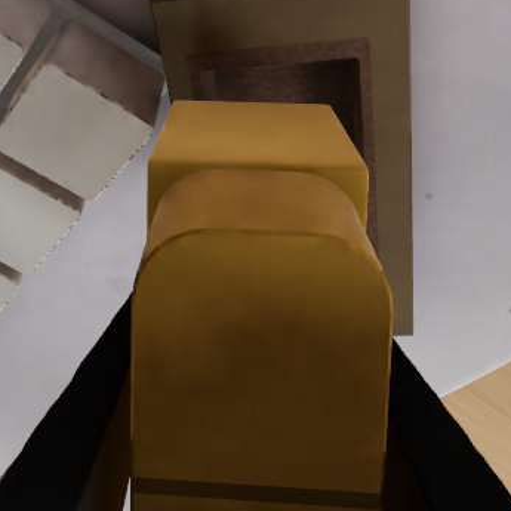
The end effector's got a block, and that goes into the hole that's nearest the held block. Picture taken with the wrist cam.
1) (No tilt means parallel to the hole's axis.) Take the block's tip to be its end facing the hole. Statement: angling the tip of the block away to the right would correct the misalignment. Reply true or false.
true
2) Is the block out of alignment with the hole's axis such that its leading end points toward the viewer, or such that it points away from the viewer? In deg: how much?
away, 22.0°
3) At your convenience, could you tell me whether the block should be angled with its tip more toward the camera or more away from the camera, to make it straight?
Toward
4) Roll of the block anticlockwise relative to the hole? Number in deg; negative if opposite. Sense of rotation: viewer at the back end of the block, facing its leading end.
-8.4
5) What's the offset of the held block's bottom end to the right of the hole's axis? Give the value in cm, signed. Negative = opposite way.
-0.94
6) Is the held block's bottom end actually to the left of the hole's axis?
yes
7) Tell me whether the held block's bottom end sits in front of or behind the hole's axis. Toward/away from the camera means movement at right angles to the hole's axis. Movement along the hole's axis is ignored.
in front
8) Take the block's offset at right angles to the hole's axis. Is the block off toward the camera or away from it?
toward
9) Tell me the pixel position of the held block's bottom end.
(247, 259)
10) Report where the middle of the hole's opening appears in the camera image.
(292, 187)
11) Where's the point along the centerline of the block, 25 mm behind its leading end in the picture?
(250, 331)
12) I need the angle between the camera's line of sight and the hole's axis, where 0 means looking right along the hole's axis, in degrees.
41.5°
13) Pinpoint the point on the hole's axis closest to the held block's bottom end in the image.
(296, 266)
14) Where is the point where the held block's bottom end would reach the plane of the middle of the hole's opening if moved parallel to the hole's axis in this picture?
(248, 181)
